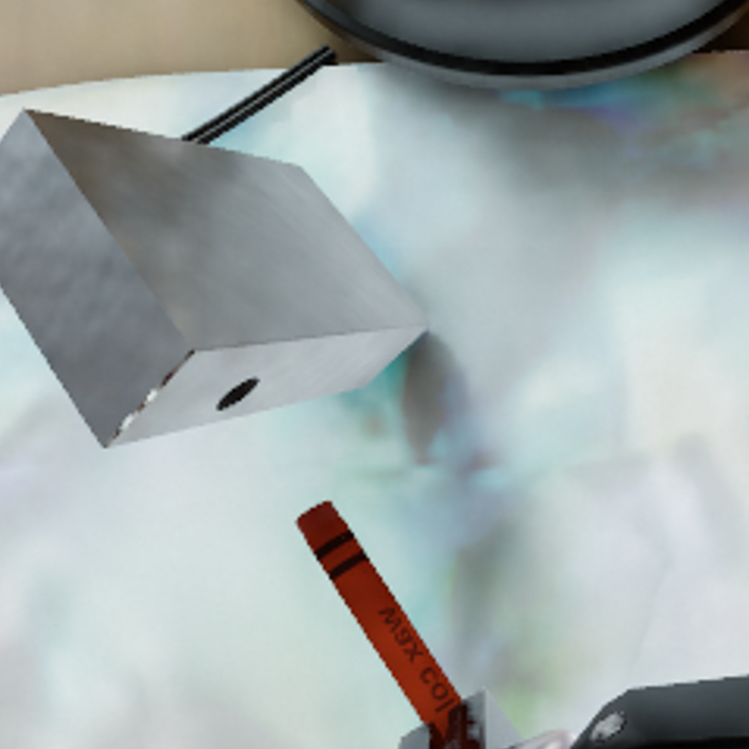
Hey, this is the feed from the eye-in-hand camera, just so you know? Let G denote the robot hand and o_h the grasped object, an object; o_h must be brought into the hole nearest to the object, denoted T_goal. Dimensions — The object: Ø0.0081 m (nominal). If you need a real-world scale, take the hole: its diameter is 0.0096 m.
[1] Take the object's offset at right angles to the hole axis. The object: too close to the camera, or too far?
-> Too far

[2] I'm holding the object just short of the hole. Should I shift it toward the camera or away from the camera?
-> I should shift it toward the camera.

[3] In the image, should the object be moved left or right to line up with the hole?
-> Right

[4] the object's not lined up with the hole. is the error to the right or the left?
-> to the left

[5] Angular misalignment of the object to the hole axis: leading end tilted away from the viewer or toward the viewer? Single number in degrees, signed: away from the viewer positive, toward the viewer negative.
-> 3

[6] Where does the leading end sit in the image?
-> (312, 510)

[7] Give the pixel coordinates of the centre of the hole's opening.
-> (237, 393)

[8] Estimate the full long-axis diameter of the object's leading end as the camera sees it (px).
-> 43 px

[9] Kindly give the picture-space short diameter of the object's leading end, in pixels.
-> 7 px

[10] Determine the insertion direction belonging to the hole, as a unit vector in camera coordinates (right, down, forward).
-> [-0.59, -0.76, 0.25]

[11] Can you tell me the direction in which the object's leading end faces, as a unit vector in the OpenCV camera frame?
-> [-0.53, -0.79, 0.31]

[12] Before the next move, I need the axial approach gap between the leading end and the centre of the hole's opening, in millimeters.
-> 25.0 mm

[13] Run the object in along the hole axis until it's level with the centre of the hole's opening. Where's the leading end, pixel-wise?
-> (233, 403)

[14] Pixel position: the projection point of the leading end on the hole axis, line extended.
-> (318, 502)

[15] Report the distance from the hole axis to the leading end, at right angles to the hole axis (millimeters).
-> 3.8 mm
